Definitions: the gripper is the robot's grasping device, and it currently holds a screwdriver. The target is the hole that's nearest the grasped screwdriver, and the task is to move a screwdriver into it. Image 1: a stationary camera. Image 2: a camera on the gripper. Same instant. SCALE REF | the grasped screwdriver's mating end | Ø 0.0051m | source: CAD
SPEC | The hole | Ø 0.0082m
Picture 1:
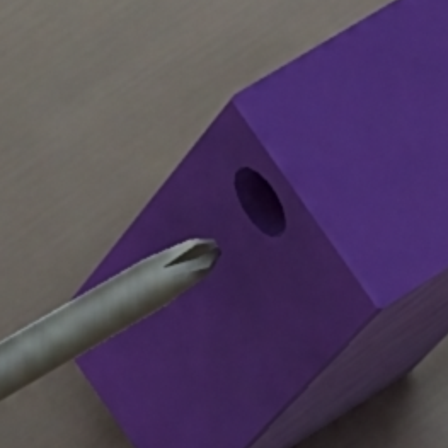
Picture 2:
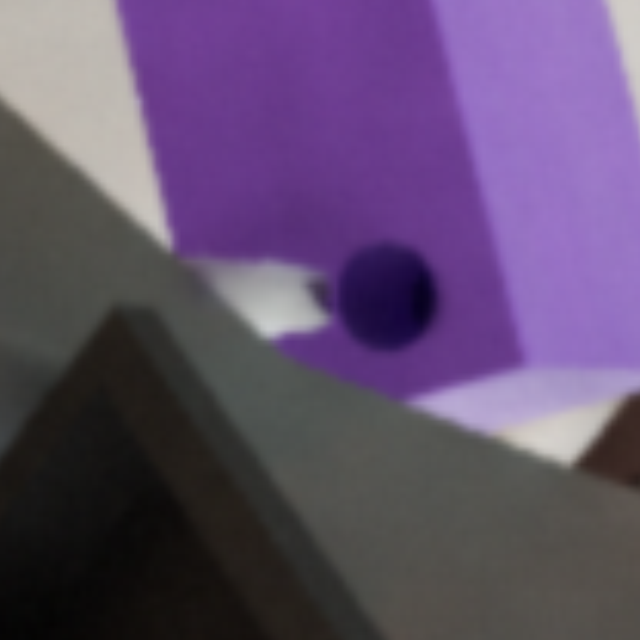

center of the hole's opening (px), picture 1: (259, 202)
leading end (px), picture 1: (216, 246)
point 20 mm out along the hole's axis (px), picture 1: (109, 292)
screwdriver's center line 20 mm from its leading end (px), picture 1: (63, 335)
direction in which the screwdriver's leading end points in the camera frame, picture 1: [0.76, -0.44, 0.48]
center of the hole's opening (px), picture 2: (386, 296)
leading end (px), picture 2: (323, 301)
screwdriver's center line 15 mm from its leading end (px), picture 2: (226, 295)
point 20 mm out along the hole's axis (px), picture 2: (257, 288)
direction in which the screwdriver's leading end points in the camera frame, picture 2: [0.55, 0.10, 0.83]
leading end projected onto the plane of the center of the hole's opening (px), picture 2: (367, 303)
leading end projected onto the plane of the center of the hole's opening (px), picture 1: (269, 214)

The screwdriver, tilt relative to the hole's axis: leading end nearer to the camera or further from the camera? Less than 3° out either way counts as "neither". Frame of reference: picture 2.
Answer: neither

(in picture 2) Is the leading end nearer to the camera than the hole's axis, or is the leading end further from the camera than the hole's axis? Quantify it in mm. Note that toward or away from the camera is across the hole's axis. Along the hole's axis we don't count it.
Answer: further, 1.5 mm

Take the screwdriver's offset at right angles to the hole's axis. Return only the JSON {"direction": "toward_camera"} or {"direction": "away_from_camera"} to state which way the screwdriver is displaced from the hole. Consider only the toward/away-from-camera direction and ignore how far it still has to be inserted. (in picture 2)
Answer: {"direction": "away_from_camera"}
